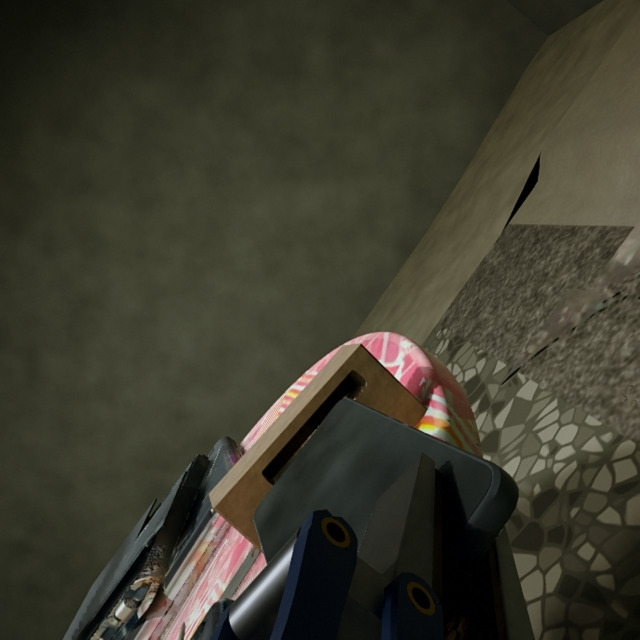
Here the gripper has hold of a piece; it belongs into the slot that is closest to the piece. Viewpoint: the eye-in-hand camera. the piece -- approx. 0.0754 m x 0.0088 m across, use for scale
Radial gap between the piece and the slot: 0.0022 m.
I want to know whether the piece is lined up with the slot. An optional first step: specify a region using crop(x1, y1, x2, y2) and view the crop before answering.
crop(130, 340, 410, 620)
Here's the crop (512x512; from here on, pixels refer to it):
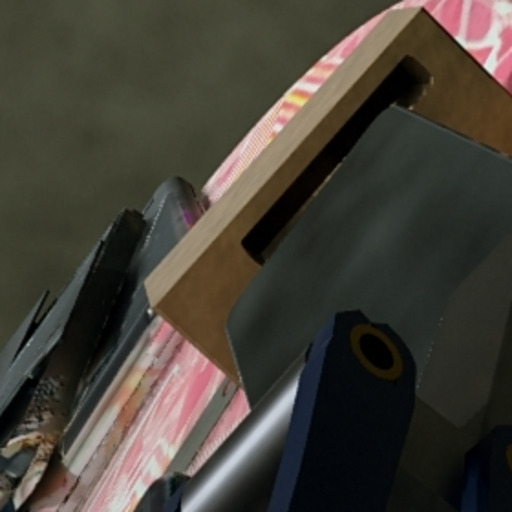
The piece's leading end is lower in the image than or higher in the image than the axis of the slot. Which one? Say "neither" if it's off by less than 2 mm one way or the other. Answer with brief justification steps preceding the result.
Leading end at x=317, y=216, slot at x=340, y=159
Gap along the axis ≈ 34.9 mm
Pushed straight in, it lands at x=292, y=198
Its miss has a component of 37.4 px toward the bottom of the picture
Scale that way ≈ 3.28 px/mm
Offset = 37.4 / 3.28 = 11.4 mm
=> lower
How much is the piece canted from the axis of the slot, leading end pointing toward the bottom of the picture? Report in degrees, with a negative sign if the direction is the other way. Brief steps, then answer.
Leading end at x=317, y=216
50 mm back along its center line: x=356, y=263
If it were straight, that would be at x=365, y=249
The difference has a component of 14.1 px toward the bottom of the picture
At about 4.47 px/mm, that's 14.1 / 4.47 = 3.2 mm
Its tail end leans asin(3.2 / 50) = 4° that way, so its leading end points toward the top of the picture
=> -4
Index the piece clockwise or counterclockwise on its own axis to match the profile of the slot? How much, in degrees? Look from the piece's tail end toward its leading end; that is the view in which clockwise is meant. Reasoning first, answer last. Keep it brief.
Across its leading end, its midline runs from x=241, y=316 to x=391, y=119
Matched to the slot, that would run from x=232, y=309 to x=399, y=125
So it's rolled about 5° counterclockwise
=> 5° clockwise
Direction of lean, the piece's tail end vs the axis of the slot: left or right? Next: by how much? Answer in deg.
2° left
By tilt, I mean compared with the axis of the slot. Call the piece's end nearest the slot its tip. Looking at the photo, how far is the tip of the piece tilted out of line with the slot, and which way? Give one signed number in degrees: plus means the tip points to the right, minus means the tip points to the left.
2°
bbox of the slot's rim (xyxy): [237, 51, 437, 273]
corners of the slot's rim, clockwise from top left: x=408, y=51, x=437, y=79, x=268, y=273, x=237, y=244
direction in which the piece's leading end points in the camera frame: [-0.21, 0.02, 0.98]
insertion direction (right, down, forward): [-0.25, 0.08, 0.97]
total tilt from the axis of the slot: 4°
